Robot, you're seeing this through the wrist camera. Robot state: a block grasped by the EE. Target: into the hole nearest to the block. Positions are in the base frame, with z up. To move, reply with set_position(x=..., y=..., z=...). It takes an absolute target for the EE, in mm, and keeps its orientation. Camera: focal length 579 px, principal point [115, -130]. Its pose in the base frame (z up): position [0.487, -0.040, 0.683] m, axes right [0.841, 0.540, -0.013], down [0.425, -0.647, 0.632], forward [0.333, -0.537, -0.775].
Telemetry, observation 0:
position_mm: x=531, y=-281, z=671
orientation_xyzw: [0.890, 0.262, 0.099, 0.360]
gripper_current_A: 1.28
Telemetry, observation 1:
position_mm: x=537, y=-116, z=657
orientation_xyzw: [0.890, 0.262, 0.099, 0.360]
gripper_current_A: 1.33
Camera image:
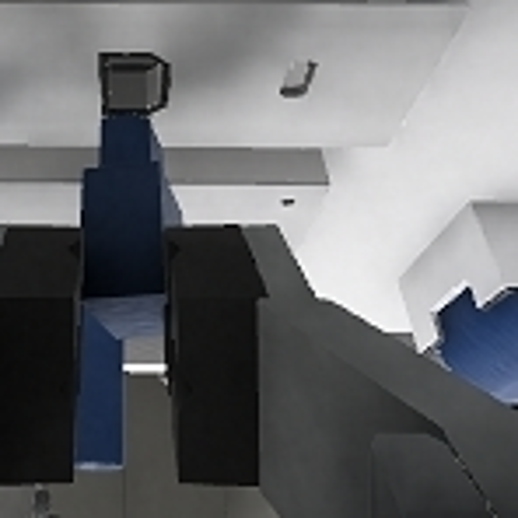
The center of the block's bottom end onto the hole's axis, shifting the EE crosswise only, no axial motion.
set_position(x=537, y=-116, z=657)
